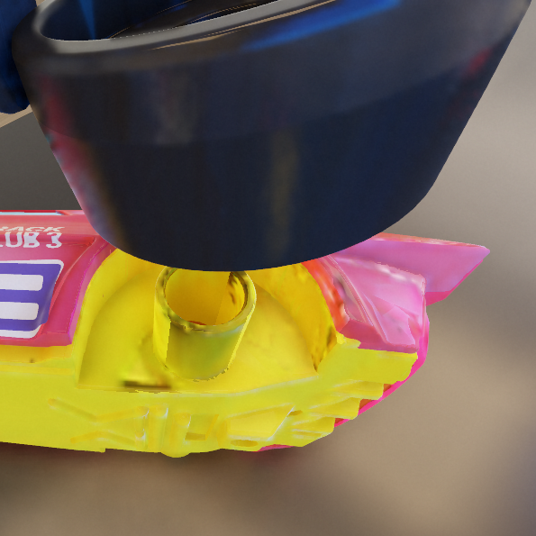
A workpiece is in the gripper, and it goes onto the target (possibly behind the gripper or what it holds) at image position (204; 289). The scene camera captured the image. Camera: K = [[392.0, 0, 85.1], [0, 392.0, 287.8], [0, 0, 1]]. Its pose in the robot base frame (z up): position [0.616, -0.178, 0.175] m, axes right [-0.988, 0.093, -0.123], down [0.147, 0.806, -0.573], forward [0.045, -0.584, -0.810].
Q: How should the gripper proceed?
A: Swing the workpiece's back end 12.1° right and 4.6° towards the camera, pivoting on its leading end. Then slide it straight on.
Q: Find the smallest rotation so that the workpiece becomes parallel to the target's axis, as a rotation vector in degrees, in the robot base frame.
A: [-9, -9, 0]
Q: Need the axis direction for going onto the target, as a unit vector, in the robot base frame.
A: [0.00, 0.00, -1.00]
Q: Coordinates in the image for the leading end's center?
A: [233, 158]
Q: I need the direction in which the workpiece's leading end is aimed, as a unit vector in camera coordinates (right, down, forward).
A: [0.29, 0.66, 0.69]
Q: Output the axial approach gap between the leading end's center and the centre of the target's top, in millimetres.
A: 31.9 mm
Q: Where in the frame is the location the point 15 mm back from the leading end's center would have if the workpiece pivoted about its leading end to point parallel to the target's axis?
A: [258, 42]
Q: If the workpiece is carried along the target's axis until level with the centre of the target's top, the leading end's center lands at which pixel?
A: [205, 289]
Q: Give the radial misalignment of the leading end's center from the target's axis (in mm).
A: 0.1 mm
